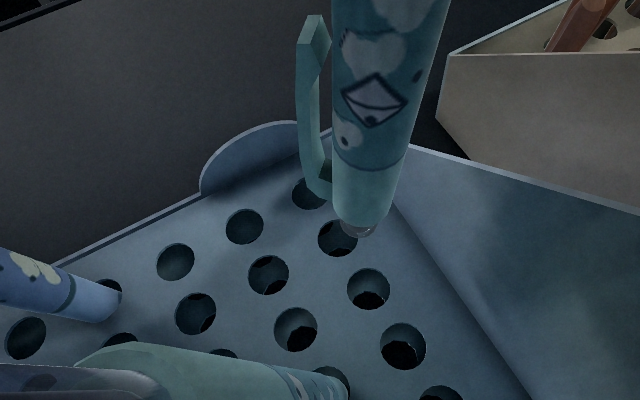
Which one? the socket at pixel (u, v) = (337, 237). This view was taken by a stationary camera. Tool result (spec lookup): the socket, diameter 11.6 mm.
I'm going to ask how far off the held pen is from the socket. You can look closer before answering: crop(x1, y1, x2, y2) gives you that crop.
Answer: crop(200, 80, 500, 380)
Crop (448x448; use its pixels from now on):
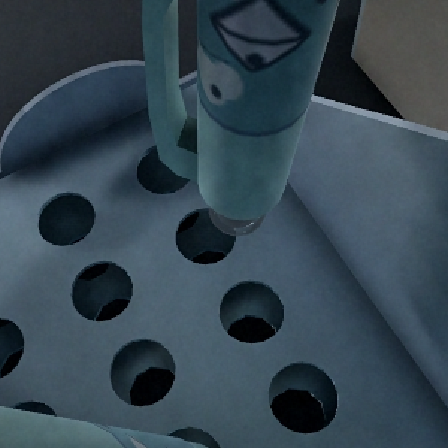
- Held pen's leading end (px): [236, 212]
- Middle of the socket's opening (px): [205, 235]
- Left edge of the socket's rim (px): [174, 237]
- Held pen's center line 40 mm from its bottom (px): [257, 67]
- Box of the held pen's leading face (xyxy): [208, 186, 264, 239]
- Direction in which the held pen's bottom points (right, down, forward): [0.03, 0.38, 0.92]
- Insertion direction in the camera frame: [0.08, 0.48, 0.88]
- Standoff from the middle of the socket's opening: 29.7 mm
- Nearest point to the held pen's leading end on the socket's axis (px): [197, 157]
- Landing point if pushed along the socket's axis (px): [237, 282]
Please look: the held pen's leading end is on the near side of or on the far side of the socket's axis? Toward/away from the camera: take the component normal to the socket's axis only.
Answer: Near side
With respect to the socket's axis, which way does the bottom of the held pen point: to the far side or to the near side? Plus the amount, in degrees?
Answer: Far side, 6°
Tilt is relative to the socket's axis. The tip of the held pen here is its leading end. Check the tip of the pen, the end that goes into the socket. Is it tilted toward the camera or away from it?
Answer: Away from it
